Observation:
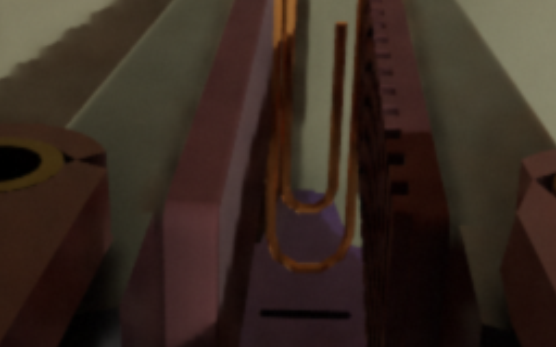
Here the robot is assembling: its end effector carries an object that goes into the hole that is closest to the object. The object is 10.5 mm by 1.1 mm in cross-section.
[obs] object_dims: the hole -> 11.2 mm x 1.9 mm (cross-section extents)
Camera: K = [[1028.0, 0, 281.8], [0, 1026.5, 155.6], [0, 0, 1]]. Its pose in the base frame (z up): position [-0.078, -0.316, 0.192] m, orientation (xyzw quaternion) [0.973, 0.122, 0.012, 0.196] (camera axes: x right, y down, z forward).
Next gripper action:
Turn the object 4 deg clockwise, as seen from its rear end. Then slide it straight in.
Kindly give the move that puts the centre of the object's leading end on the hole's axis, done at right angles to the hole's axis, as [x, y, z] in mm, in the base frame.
[-0.2, -0.1, 0.2]
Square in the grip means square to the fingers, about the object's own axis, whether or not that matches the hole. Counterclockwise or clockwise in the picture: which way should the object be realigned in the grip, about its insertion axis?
clockwise
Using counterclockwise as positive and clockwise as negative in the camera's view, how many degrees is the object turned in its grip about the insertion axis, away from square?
+6°
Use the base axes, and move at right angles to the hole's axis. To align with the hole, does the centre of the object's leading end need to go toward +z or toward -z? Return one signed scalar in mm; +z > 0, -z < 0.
0.2
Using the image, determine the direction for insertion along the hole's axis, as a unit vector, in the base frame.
[0.23, -0.97, 0.00]
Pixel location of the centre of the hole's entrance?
(304, 314)
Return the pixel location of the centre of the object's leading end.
(308, 272)
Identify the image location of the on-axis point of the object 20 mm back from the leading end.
(314, 115)
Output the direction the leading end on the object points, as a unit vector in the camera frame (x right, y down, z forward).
[-0.03, 0.91, 0.41]
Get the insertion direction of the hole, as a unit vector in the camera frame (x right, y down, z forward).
[-0.02, 0.92, 0.38]
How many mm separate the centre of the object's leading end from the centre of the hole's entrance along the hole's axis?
5.6 mm
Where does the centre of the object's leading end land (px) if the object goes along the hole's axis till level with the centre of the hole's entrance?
(307, 313)
